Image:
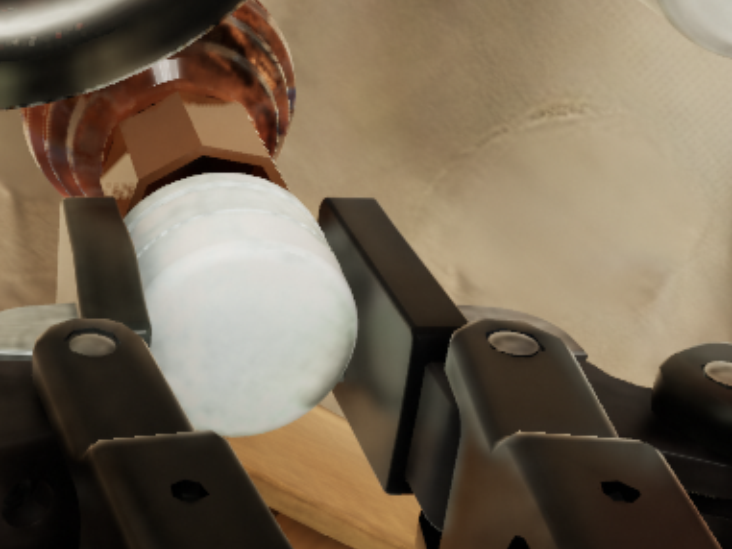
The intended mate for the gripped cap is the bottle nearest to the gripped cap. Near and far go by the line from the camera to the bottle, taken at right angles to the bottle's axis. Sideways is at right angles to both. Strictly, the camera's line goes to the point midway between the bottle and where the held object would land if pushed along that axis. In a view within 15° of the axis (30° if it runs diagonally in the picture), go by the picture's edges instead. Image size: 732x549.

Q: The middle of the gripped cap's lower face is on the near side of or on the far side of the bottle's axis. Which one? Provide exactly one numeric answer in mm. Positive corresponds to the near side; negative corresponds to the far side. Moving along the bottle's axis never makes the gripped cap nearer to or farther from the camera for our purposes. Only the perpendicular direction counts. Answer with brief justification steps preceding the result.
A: Leading end at (212, 270), bottle at (208, 224)
Gap along the axis ≈ 3.9 mm
Pushed straight on, it lands at (206, 255)
Its miss has a component of 28.0 px to the far side
Scale that way ≈ 6.08 px/mm
Offset = 28.0 / 6.08 = 4.6 mm
Answer: -4.6
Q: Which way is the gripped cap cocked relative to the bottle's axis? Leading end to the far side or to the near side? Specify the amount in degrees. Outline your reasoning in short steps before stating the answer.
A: Leading end at (212, 270)
20 mm back along its center line: (244, 350)
If it were straight, that would be at (249, 362)
The difference has a component of 13.3 px to the near side
At about 6.47 px/mm, that's 13.3 / 6.47 = 2.1 mm
Its tail end leans asin(2.1 / 20) = 6° that way, so its leading end points to the far side
Answer: 6° to the far side
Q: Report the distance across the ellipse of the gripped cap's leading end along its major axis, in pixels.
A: 225
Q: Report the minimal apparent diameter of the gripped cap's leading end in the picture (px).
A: 192
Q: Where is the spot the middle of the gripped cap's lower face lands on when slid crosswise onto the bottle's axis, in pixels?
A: (214, 239)
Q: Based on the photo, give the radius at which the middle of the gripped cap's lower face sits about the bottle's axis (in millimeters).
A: 4.9
